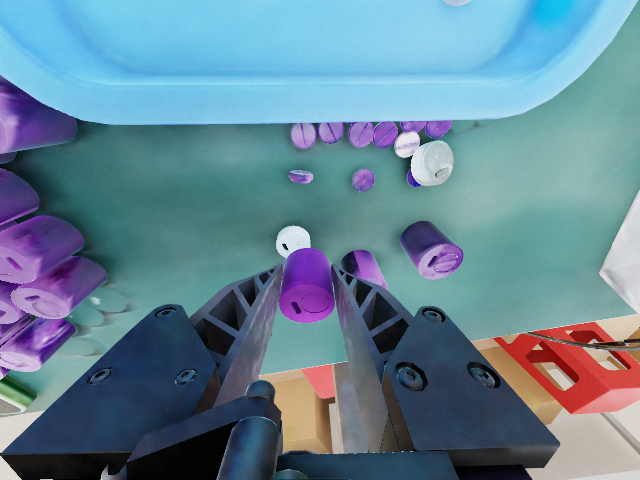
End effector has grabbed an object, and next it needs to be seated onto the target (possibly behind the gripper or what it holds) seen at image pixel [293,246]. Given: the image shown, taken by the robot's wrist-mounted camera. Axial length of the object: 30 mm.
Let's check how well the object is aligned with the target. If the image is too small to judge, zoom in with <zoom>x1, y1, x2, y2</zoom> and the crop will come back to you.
<zoom>270, 200, 400, 330</zoom>
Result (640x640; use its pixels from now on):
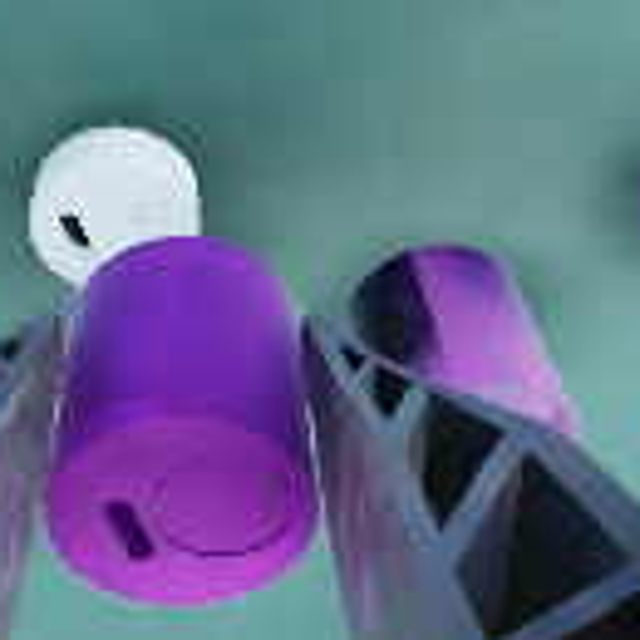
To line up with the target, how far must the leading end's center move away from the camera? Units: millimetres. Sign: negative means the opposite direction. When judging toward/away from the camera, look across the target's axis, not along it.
-2
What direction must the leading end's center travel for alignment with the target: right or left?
Left
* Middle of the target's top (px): x=115, y=228
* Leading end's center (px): x=183, y=325
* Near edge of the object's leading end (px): x=188, y=233
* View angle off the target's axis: 34.3°
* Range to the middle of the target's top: 14.4 cm
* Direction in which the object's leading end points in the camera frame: [-0.05, -0.53, 0.84]
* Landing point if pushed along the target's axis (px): x=181, y=241
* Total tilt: 1.0°
